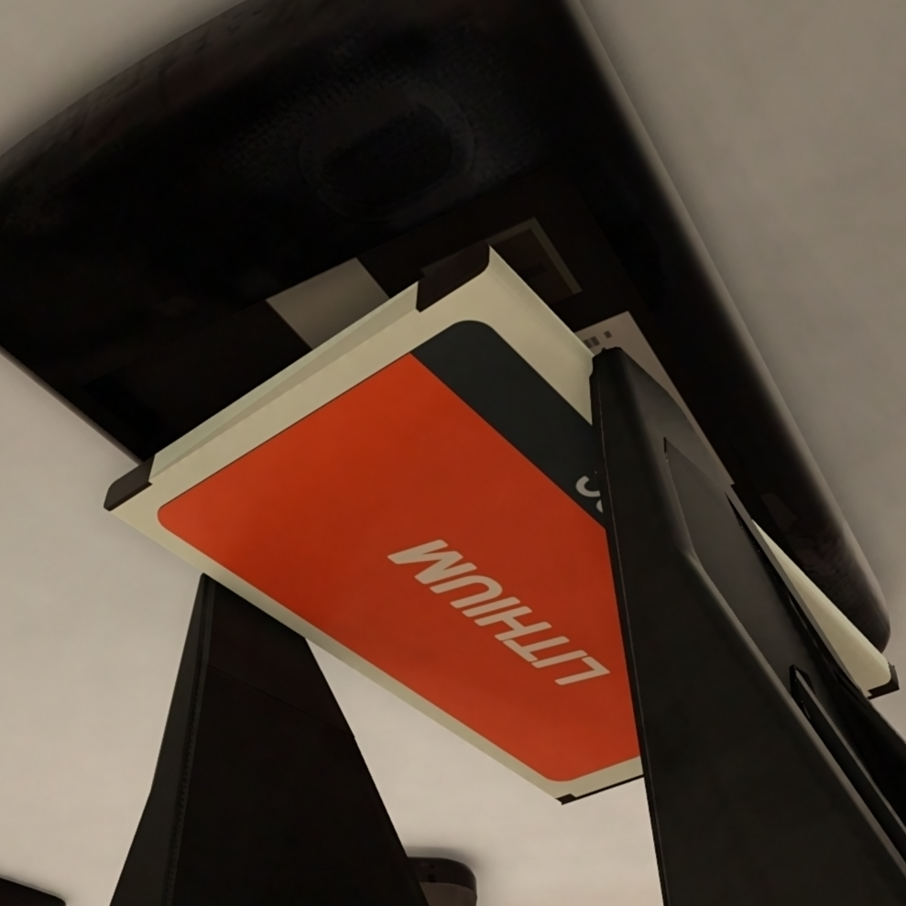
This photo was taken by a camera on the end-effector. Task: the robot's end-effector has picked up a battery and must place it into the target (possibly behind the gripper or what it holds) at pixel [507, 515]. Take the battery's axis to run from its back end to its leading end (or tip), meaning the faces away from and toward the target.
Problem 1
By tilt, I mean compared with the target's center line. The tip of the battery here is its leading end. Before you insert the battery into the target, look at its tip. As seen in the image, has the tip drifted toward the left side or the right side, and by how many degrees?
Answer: The right side, 3 degrees

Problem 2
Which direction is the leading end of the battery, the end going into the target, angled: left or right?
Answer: right

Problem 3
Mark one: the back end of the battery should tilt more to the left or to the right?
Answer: right

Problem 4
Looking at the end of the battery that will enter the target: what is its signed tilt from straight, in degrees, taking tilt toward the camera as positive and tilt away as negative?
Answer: -4°

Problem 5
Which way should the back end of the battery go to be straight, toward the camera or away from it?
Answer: Away from the camera, by 4°.

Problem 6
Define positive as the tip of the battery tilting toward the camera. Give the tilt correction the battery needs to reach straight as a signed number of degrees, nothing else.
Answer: 4

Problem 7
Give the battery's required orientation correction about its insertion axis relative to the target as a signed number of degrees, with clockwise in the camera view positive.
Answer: 10°

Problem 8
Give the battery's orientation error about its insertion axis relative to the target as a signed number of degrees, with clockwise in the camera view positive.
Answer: -10°

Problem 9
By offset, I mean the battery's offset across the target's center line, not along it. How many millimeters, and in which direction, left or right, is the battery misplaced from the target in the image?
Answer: 2.7 mm, right

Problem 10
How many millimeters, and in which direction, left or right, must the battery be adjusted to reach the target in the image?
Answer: 2.7 mm, left

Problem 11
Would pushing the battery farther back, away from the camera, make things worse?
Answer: Yes

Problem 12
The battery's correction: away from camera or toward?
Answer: Toward the camera.

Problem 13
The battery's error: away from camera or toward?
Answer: Away from the camera.
